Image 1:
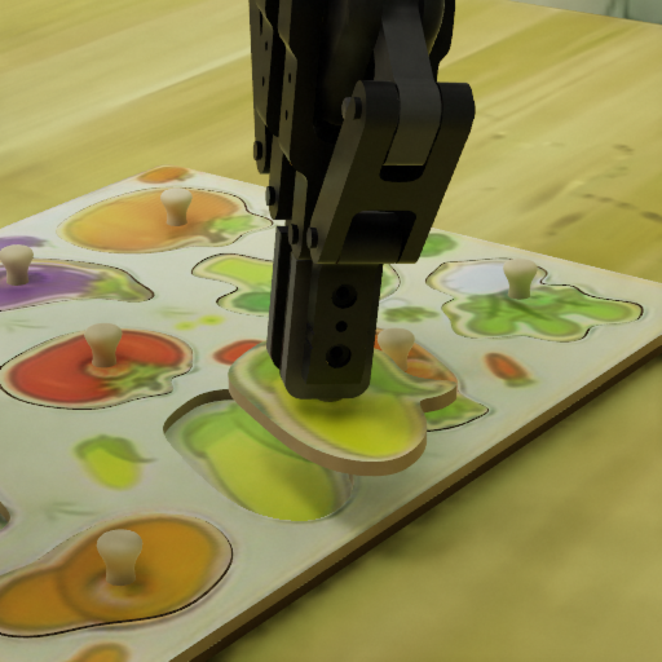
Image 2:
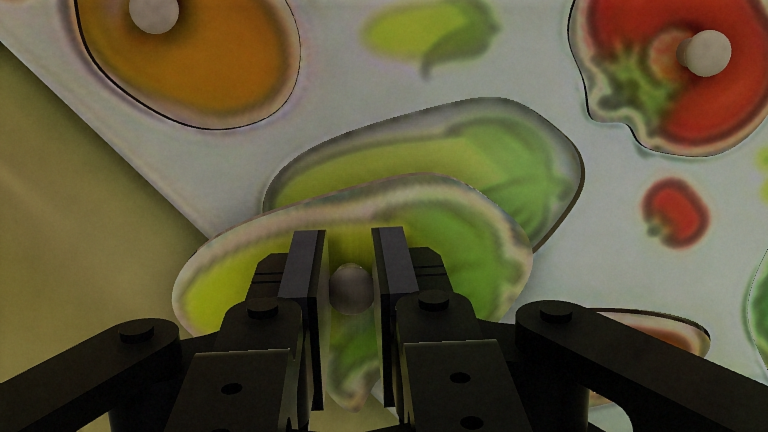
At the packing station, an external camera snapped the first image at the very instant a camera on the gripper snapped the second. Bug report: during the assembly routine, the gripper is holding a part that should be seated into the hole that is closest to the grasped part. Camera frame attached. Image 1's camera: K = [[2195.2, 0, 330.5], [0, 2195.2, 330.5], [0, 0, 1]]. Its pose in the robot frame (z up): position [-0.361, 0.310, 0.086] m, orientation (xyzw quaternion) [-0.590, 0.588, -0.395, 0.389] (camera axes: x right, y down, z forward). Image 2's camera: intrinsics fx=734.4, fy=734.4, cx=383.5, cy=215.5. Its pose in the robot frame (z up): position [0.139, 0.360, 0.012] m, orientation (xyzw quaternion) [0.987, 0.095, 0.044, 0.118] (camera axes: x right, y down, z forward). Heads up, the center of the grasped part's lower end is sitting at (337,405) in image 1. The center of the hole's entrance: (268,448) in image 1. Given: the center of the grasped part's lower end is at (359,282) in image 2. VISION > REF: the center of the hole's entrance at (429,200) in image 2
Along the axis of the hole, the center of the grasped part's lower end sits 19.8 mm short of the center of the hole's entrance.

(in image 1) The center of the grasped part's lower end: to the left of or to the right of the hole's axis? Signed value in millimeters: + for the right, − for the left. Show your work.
Leading end at (337,405), hole at (268,448)
Gap along the axis ≈ 19.8 mm
Pushed straight in, it lands at (337,474)
Its miss has a component of 68.5 px to the right
Scale that way ≈ 3.77 px/mm
Offset = 68.5 / 3.77 = 18.2 mm
=> +18.2
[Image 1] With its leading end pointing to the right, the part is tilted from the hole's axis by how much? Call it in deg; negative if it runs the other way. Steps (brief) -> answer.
Leading end at (337,405)
10 mm back along its center line: (337,370)
If it were straight, that would be at (338,370)
The difference has a component of 0.8 px to the left
At about 3.9 px/mm, that's 0.8 / 3.9 = 0.2 mm
Its back end leans asin(0.2 / 10) = 1° that way, so its leading end points to the right
=> +1
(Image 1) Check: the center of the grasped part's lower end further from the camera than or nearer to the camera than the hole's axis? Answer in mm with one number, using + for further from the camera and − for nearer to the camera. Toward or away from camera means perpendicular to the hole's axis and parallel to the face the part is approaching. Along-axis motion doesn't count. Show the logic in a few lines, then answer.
Image 1: leading end at (337,405), hole at (268,448)
Image 2: leading end at (359,282), hole at (429,200)
Let g be the gap along the axis, d the offset away from image 1's camera, and s the offset to the right in image 1
s ≈ 18.2 mm
In image 1 it looks 10.9 mm out along the axis: 0.9 g + 0.43 d - 0.01 s = 10.9
In image 2 it looks -23.7 mm across the axis (right is positive): 0.76 d - 0.65 s = -23.7
Solving: g = 19.8 mm, d = -15.6 mm
=> -15.6
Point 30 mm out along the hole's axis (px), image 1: (268,345)
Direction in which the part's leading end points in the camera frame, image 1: [0.01, 0.92, 0.38]
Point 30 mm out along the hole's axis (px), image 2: (446,231)
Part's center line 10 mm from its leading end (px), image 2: (360,296)
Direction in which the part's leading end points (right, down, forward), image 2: [-0.07, -0.22, 0.97]
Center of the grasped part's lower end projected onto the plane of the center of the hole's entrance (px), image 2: (356,257)
